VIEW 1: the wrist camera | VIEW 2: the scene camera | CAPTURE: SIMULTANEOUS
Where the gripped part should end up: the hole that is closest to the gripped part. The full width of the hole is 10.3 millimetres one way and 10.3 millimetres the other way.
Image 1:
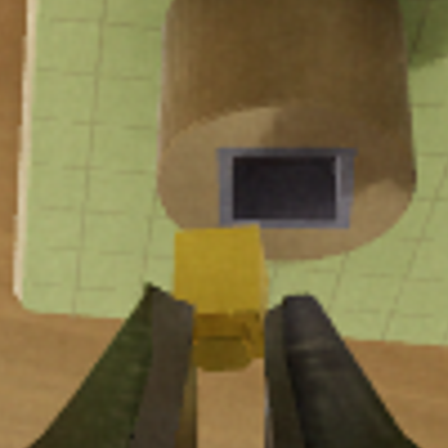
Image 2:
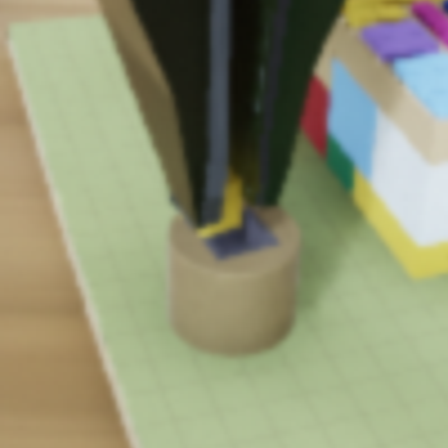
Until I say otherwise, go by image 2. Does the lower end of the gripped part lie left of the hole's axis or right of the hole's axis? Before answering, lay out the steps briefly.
Leading end at (210, 220), hole at (234, 233)
Gap along the axis ≈ 6.1 mm
Pushed straight in, it lands at (209, 246)
Its miss has a component of 24.4 px left
Scale that way ≈ 5.43 px/mm
Offset = 24.4 / 5.43 = 4.5 mm
Answer: Left
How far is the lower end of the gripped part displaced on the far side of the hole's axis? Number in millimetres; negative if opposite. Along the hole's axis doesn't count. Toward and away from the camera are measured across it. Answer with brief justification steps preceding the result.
Image 2: leading end at (210, 220), hole at (234, 233)
Image 1: leading end at (221, 253), hole at (285, 189)
Let g be the gap along the axis, d the offset away from image 2's camera, and s the offset to the right in image 2
s ≈ -4.5 mm
In image 2 it looks 2.1 mm out along the axis: 0.8 g + 0.6 d + 0.01 s = 2.1
In image 1 it looks 6.0 mm out along the axis: 0.79 g - 0.54 d + 0.28 s = 6.0
Solving: g = 6.1 mm, d = -4.5 mm
Answer: -4.5
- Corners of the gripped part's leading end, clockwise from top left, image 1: (174, 231), (257, 225), (267, 274), (186, 279)
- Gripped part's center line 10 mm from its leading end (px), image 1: (220, 342)
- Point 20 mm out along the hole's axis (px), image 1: (288, 370)
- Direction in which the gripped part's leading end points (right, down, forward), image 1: [0.02, -0.76, 0.65]
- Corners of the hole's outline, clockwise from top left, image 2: (198, 224), (247, 211), (272, 241), (221, 255)
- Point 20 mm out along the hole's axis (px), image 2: (238, 142)
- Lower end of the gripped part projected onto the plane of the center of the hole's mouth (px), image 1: (222, 201)
